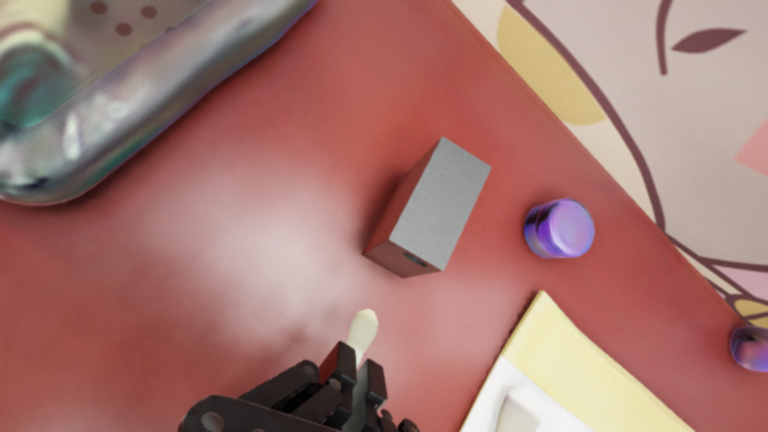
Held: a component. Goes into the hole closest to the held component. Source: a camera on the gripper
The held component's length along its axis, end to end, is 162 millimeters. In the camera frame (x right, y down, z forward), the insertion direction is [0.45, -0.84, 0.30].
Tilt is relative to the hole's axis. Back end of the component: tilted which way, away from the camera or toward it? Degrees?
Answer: Toward the camera, 20.8°
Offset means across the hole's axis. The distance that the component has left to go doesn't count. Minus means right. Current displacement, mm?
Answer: 7 mm
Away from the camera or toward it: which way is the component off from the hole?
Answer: away
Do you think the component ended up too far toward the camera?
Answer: No
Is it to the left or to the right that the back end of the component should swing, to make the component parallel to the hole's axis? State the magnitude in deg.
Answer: Left, 4.7°
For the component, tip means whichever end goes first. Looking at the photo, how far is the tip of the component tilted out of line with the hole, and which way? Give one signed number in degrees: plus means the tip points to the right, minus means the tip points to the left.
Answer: -4.7°
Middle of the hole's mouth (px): [414, 259]
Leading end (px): [370, 311]
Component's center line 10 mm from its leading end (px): [361, 333]
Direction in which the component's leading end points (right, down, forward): [0.33, -0.71, 0.62]
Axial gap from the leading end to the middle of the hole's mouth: 2.7 cm
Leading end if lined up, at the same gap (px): [385, 318]
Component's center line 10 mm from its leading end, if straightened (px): [359, 333]
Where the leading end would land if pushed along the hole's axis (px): [399, 254]
